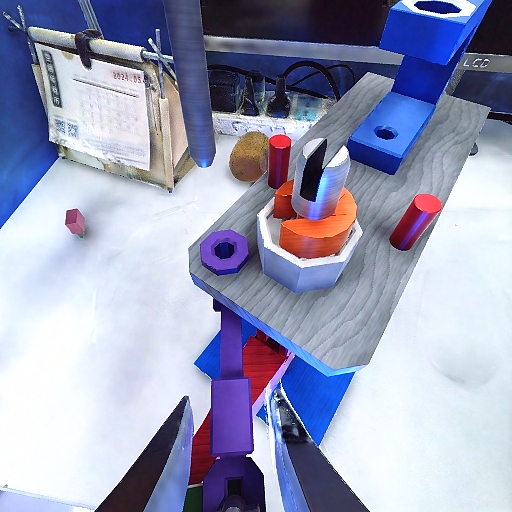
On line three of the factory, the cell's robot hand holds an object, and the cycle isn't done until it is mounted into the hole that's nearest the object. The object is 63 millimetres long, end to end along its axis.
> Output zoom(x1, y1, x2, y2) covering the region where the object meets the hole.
zoom(0, 0, 290, 290)
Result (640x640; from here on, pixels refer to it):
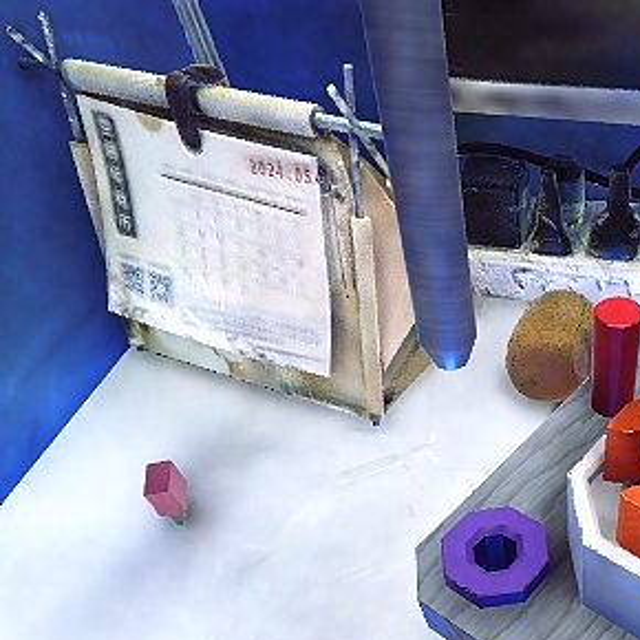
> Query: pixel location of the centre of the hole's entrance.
(494, 548)
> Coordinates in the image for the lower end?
(451, 364)
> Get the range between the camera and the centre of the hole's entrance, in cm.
10.9 cm
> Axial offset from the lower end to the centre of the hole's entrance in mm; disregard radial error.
37 mm
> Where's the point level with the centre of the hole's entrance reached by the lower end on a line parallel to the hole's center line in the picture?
(486, 539)
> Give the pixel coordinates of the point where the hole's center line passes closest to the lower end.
(463, 374)
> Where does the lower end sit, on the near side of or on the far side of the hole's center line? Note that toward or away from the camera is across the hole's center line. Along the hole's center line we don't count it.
far side
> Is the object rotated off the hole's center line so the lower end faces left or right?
left
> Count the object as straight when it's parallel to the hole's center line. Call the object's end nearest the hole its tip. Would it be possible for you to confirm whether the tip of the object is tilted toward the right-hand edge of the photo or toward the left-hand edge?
It is tilted toward the left-hand edge.
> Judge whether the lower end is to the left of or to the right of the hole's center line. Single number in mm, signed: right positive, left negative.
-1
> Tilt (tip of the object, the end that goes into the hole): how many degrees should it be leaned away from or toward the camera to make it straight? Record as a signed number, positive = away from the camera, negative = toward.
13.9°
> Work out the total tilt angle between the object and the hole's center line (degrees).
14.1 degrees
